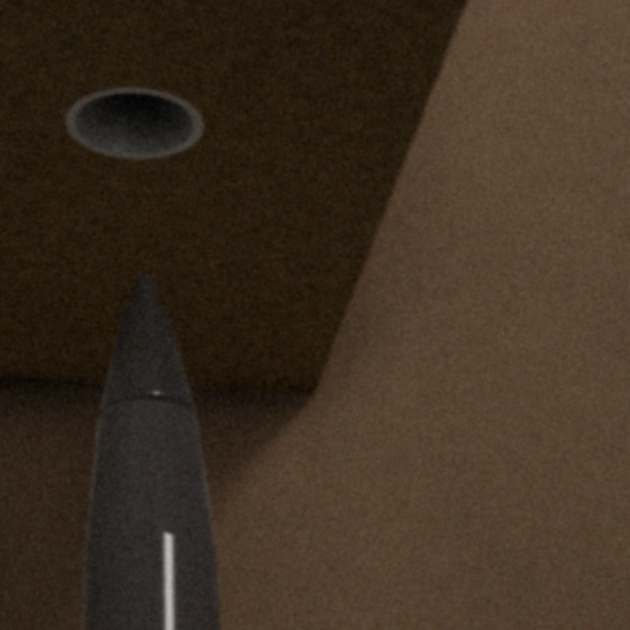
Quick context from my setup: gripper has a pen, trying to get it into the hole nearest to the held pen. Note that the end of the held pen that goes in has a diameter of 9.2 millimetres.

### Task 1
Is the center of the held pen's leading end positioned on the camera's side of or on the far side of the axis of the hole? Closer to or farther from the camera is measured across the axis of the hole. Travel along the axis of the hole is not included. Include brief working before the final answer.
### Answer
Leading end at (144, 274), hole at (134, 124)
Gap along the axis ≈ 16.1 mm
Pushed straight in, it lands at (151, 97)
Its miss has a component of 27.6 px towards the camera
Scale that way ≈ 6.11 px/mm
Offset = 27.6 / 6.11 = 4.5 mm
So: camera's side
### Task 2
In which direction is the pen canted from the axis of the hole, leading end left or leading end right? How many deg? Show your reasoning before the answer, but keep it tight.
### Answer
Leading end at (144, 274)
20 mm back along its center line: (150, 529)
If it were straight, that would be at (134, 537)
The difference has a component of 15.3 px right
At about 14.36 px/mm, that's 15.3 / 14.36 = 1.1 mm
Its tail end leans asin(1.1 / 20) = 3° that way, so its leading end points left
So: 3° left
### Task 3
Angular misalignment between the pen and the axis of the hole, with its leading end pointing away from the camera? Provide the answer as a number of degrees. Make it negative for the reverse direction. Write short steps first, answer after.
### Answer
If it were straight, the pen would be seen about 65° from end-on
It's seen about 60° from end-on
Its tail end leans 65 - 60 = 5° towards the camera, so its leading end points away from the camera
So: 5
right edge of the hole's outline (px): (194, 127)
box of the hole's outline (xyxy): [75, 92, 194, 154]
